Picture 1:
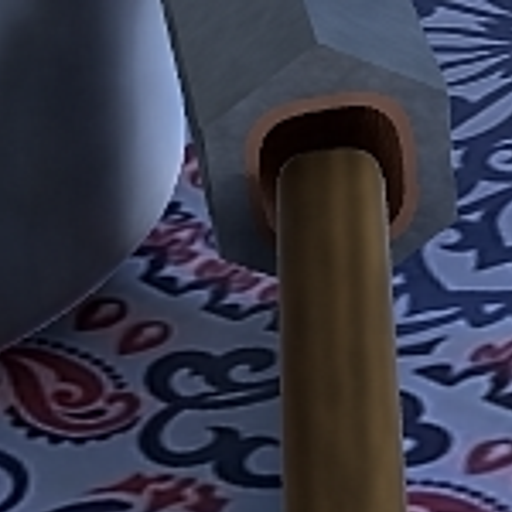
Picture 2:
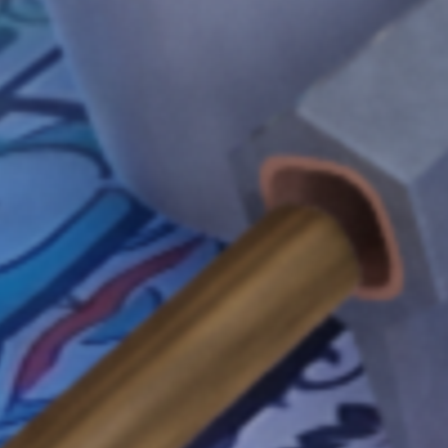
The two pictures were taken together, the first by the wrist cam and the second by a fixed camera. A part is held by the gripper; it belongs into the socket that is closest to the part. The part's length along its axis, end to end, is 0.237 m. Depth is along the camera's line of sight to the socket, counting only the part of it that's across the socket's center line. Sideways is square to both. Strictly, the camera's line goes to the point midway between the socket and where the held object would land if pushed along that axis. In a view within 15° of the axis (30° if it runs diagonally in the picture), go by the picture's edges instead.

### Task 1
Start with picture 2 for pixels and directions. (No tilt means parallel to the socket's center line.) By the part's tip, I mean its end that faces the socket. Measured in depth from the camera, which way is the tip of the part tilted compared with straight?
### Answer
Toward the camera
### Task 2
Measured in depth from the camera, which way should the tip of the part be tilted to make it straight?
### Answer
Away from the camera
